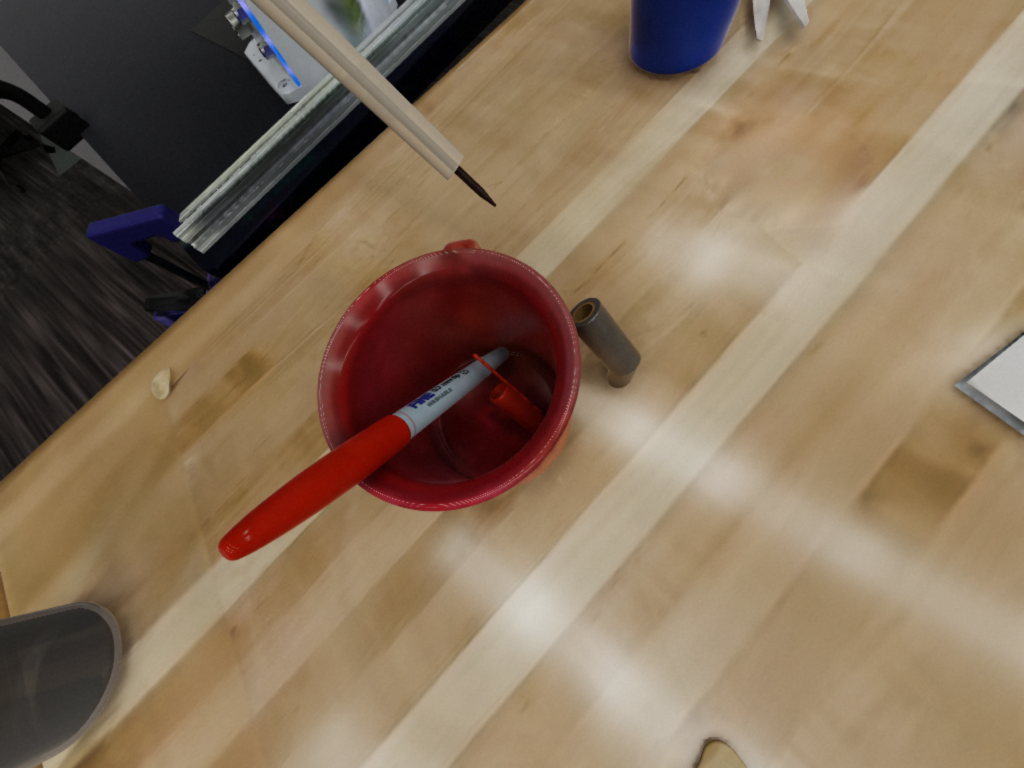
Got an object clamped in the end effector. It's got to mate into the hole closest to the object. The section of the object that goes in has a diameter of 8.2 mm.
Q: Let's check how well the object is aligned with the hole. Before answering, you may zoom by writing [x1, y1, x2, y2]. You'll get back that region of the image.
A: [370, 90, 640, 360]
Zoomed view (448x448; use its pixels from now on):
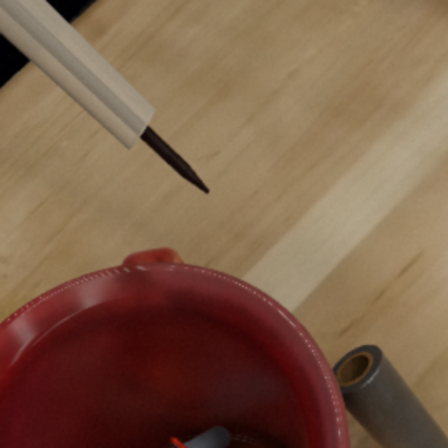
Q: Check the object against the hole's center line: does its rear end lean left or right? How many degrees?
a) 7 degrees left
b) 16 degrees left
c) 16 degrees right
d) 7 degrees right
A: a
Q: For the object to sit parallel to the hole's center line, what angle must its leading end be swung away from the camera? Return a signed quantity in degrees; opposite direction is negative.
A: -2
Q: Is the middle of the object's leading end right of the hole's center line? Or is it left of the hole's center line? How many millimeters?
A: 0.2 mm right
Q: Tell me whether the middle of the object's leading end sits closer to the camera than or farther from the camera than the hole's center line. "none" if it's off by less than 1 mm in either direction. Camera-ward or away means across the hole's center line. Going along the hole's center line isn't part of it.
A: closer
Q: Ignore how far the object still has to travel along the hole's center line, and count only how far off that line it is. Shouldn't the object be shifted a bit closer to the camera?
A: No
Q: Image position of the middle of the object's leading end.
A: (208, 192)
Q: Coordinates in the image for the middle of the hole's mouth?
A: (353, 369)
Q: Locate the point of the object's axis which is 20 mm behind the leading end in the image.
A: (123, 111)
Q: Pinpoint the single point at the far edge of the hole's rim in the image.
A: (347, 361)
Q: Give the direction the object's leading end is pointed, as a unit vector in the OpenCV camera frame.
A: [0.73, 0.43, 0.53]
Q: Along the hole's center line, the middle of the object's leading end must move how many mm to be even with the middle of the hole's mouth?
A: 55.3 mm
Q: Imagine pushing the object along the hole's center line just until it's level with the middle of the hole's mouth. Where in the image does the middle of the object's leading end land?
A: (357, 372)
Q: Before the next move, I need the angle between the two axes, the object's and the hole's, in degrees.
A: 7
